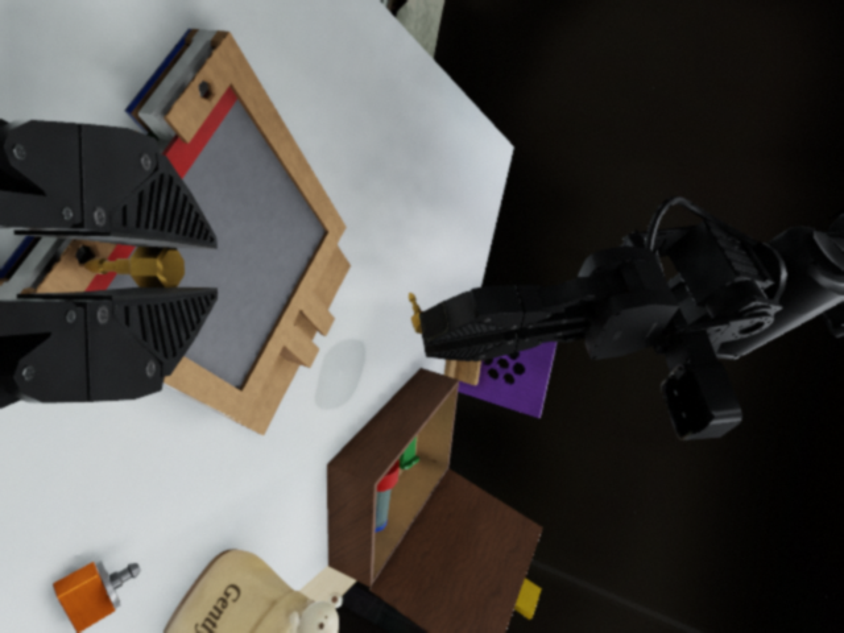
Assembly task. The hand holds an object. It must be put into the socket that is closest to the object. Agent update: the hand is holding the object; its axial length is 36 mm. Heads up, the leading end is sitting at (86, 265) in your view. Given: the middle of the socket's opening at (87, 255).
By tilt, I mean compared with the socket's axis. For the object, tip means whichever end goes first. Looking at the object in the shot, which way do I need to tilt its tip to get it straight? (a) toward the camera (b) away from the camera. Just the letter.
b

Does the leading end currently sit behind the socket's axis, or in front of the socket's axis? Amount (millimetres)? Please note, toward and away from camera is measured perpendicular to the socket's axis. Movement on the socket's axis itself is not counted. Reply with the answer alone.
0.7 mm in front

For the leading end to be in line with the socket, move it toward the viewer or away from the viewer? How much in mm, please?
0.7 mm away

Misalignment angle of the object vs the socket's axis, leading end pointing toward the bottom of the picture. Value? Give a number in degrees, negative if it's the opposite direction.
14

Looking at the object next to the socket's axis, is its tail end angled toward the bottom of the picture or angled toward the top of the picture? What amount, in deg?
14° up

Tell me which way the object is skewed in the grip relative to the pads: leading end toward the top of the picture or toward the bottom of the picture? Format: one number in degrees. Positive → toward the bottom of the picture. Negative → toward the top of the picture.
0

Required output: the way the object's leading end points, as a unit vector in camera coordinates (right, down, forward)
[-0.98, -0.03, 0.17]

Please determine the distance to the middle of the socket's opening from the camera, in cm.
23.9 cm

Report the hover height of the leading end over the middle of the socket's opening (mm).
2.4

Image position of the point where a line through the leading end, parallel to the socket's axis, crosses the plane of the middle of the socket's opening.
(82, 264)

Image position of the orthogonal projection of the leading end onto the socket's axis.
(91, 256)

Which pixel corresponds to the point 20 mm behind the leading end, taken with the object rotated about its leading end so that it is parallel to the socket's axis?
(123, 277)

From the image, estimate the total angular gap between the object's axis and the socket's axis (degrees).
17
